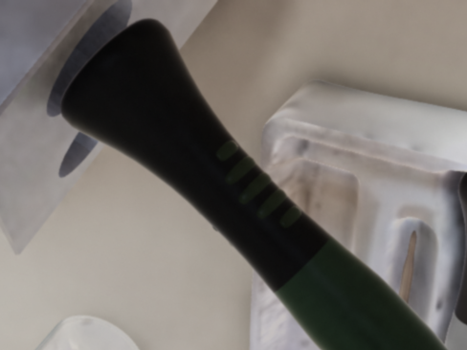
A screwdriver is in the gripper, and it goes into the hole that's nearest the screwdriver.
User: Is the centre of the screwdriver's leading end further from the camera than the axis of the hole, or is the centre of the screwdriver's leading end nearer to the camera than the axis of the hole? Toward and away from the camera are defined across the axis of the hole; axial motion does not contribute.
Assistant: nearer

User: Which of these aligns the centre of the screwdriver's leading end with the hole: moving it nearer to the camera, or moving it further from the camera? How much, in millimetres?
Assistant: 5.6 mm further

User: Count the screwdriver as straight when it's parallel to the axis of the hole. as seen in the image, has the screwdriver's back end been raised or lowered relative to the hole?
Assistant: it's been lowered.

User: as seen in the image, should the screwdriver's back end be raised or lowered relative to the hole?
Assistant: it should be raised.
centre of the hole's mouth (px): (90, 58)
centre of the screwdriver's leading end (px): (100, 59)
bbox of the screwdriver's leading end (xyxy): [52, 9, 148, 106]
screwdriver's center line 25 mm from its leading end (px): (238, 199)
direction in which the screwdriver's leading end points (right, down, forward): [-0.69, -0.70, -0.20]
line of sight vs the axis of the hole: 77 deg
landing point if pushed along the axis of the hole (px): (85, 47)
